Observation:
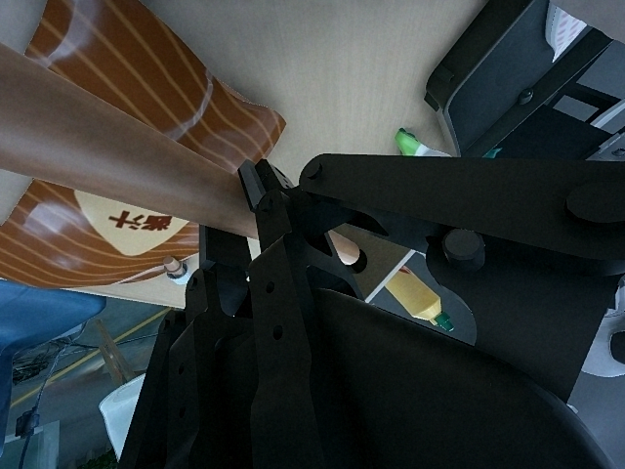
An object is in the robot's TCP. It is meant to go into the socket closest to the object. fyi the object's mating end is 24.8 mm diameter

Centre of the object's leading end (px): (348, 253)
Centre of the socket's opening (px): (354, 260)
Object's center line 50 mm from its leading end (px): (327, 244)
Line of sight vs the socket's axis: 20 degrees
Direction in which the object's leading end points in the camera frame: [0.51, 0.23, 0.83]
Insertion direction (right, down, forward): [0.52, 0.13, 0.84]

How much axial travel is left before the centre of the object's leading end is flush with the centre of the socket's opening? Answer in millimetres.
Can't tell exactly from this far: roughly 9 to 34 mm. A closer look would settle it.
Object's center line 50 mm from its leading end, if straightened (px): (326, 249)

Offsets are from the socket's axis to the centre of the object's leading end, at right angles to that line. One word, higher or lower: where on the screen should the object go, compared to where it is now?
lower

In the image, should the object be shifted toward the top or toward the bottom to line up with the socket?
Toward the bottom
